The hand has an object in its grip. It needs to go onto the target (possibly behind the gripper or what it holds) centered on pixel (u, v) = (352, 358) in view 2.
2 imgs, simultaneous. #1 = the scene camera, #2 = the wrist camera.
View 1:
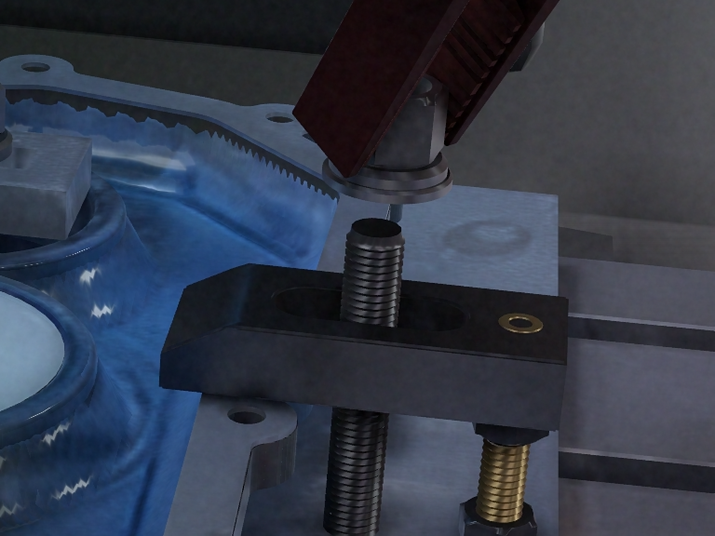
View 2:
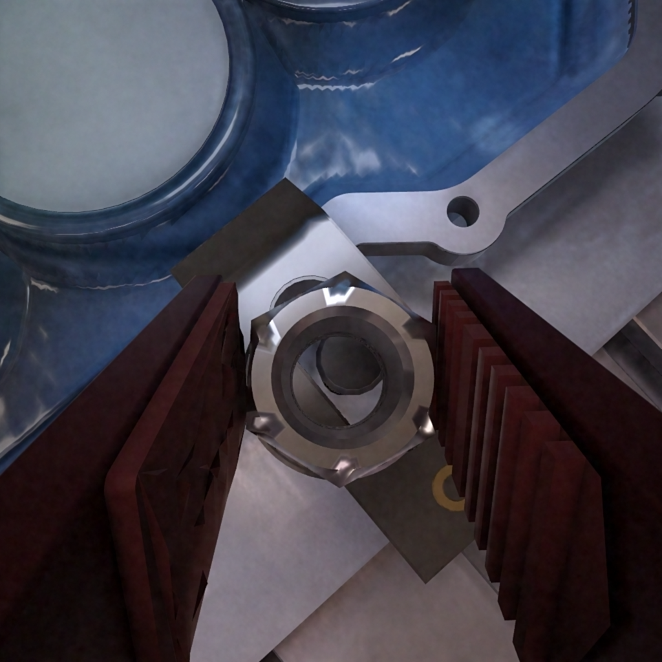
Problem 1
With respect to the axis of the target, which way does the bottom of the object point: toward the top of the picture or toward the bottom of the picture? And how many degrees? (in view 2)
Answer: 0 deg
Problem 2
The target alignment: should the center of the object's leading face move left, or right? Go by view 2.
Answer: right
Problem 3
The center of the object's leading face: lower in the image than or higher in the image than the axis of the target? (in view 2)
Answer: lower
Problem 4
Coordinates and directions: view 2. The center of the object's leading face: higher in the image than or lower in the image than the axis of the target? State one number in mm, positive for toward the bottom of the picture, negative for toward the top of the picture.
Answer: 5.0
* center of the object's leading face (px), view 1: (386, 179)
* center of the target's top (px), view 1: (376, 227)
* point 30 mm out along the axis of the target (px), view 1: (386, 114)
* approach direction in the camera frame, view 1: [-0.07, 0.91, 0.40]
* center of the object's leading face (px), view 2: (337, 381)
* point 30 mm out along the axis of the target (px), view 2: (361, 343)
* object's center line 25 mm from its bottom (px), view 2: (342, 376)
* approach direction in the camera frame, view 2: [0.00, 0.12, 0.99]
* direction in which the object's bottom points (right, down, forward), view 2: [-0.01, 0.12, 0.99]
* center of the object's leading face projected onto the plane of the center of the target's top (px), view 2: (336, 383)
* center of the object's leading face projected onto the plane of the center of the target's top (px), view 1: (381, 237)
